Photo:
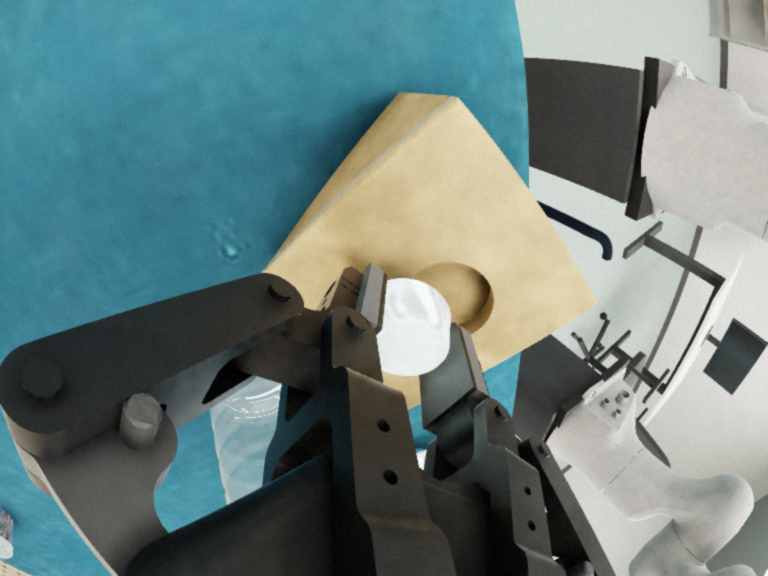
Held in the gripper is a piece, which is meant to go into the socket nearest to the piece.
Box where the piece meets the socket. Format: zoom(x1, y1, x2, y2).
zoom(240, 160, 490, 410)
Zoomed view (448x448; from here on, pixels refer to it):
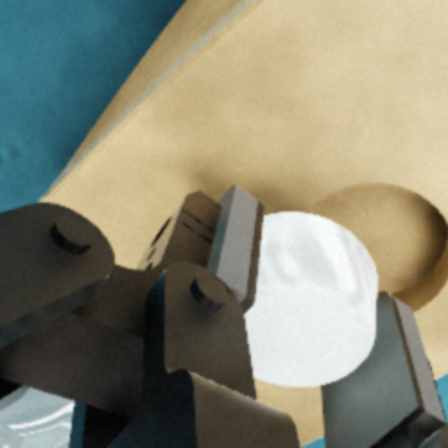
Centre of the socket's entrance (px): (371, 258)
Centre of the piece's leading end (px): (298, 276)
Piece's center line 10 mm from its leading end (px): (291, 310)
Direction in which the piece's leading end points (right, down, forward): [0.18, -0.57, 0.80]
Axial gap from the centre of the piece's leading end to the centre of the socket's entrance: 13 mm
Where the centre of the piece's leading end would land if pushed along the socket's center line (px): (301, 242)
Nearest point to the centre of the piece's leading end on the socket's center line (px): (373, 292)
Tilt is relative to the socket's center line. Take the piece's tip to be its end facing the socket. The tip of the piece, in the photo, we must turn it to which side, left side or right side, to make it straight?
left
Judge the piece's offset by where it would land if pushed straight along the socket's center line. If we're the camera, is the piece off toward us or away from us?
toward us
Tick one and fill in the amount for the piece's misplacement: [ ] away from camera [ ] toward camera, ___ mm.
Toward camera, 4 mm
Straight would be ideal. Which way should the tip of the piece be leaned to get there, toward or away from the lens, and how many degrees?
Away from the lens, 3°
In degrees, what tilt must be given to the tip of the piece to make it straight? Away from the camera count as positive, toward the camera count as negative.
+3°
